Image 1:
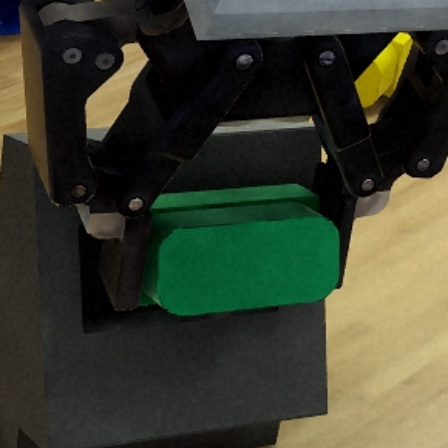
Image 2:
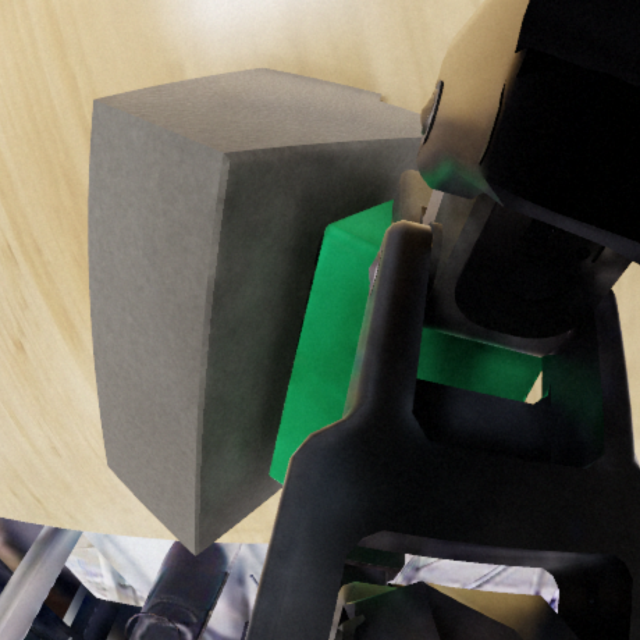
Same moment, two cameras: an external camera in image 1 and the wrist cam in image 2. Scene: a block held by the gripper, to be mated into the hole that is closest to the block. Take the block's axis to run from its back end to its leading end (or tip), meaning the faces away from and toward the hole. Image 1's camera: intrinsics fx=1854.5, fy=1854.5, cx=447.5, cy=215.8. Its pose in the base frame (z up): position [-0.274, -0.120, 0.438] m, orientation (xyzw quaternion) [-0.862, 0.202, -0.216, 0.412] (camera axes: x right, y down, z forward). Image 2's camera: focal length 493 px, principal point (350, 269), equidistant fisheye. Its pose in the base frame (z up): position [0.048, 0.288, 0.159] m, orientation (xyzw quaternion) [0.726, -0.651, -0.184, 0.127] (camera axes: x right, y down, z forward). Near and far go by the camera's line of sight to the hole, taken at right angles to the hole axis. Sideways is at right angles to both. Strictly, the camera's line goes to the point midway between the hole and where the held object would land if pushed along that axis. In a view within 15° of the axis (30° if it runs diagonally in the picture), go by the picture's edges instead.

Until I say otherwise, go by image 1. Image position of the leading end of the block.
(209, 236)
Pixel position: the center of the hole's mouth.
(181, 269)
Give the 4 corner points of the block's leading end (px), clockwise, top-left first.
(114, 197), (298, 183), (298, 273), (116, 291)
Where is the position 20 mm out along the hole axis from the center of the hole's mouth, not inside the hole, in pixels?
(201, 279)
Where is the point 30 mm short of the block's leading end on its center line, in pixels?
(240, 258)
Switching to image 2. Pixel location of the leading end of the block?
(332, 343)
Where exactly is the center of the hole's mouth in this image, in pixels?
(337, 347)
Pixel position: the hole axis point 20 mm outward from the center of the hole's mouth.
(407, 389)
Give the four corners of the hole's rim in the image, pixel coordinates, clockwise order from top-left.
(320, 235), (410, 206), (348, 412), (270, 475)
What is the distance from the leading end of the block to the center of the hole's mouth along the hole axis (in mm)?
4.1 mm
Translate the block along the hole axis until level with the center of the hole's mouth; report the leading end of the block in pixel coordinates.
(317, 334)
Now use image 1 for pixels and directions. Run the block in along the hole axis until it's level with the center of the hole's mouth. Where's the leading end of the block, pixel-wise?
(204, 234)
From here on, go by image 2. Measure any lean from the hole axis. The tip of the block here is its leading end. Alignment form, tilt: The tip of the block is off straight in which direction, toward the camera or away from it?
The tip is off straight by 4° toward the camera.
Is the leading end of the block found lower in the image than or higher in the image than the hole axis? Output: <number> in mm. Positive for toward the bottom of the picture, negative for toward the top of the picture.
-0.2
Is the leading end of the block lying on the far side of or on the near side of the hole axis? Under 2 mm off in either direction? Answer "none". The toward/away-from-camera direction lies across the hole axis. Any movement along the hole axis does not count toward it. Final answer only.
near side
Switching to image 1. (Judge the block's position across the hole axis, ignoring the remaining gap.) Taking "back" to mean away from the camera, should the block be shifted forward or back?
forward
